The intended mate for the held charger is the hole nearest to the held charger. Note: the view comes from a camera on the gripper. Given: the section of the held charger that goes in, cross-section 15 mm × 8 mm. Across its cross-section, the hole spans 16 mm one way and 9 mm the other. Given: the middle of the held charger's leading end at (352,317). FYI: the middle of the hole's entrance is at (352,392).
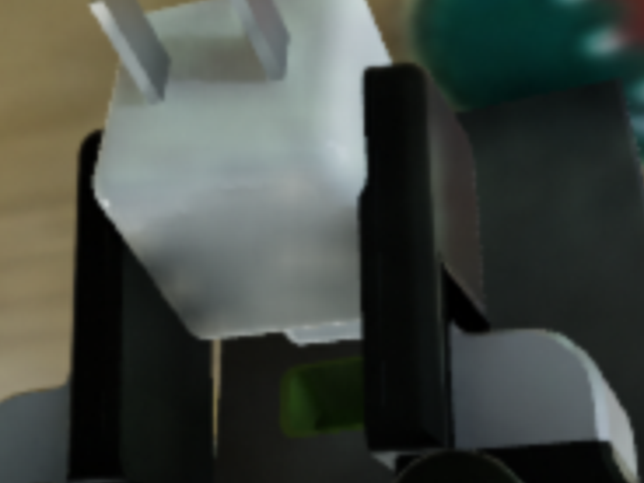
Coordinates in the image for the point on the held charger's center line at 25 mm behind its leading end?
(281,185)

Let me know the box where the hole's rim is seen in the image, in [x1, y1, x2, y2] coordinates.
[288, 351, 419, 434]

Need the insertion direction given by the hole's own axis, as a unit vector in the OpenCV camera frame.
[0.40, 0.66, 0.64]

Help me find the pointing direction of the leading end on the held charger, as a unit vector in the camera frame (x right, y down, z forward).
[0.41, 0.65, 0.64]

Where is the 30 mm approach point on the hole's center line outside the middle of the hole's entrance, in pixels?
(271,242)

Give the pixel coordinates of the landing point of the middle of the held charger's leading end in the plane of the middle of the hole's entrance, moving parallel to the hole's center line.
(374,360)

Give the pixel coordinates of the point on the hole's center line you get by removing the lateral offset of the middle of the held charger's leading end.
(329,350)

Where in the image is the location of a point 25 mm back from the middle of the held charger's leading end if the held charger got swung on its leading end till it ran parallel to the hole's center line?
(284,182)

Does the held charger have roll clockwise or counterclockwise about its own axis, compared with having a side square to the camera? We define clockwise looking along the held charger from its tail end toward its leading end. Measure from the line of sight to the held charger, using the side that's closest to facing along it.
clockwise

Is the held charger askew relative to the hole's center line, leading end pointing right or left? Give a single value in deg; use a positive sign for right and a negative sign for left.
1

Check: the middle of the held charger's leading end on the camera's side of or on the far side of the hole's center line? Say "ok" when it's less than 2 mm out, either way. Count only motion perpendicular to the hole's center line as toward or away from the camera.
far side

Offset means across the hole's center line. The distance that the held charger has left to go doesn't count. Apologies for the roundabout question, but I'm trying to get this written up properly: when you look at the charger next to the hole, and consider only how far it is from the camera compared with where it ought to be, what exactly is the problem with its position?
It's too far from the camera

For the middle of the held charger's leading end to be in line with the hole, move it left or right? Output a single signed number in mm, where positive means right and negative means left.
-4.2

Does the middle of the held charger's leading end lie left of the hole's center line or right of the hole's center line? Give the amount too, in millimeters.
right, 4.2 mm

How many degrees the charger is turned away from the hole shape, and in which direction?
4° clockwise

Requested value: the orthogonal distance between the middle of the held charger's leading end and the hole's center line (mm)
5.0 mm
